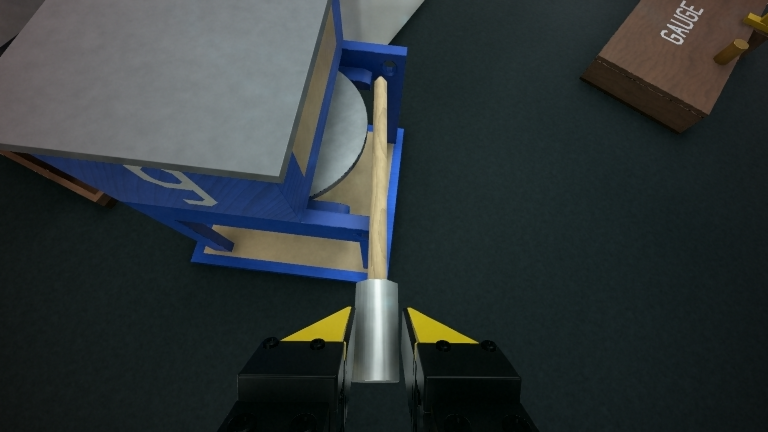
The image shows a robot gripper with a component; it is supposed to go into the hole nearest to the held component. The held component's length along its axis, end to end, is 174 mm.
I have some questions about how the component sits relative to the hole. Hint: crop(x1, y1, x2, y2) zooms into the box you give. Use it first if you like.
crop(330, 30, 430, 130)
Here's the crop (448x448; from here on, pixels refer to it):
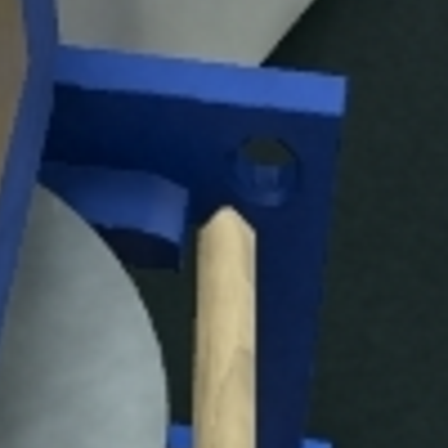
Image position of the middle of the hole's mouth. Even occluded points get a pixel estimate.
[264, 171]
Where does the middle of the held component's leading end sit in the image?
[227, 217]
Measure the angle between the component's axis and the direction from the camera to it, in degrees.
35°
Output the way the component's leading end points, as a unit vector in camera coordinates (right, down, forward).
[0.01, -0.86, 0.51]
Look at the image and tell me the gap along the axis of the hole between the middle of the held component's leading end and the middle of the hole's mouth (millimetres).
12.2 mm
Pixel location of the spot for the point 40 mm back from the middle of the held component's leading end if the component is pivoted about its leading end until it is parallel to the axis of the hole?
[192, 443]
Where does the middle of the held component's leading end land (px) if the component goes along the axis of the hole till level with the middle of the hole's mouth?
[237, 155]
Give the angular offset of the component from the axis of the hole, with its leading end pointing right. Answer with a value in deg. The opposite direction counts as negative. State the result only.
-5
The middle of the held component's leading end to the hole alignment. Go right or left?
Right
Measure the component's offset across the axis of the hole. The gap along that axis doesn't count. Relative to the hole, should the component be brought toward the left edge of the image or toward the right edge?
It should be brought toward the right edge.
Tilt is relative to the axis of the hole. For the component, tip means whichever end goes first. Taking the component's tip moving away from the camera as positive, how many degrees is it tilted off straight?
11°
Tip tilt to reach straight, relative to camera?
11° toward the camera.
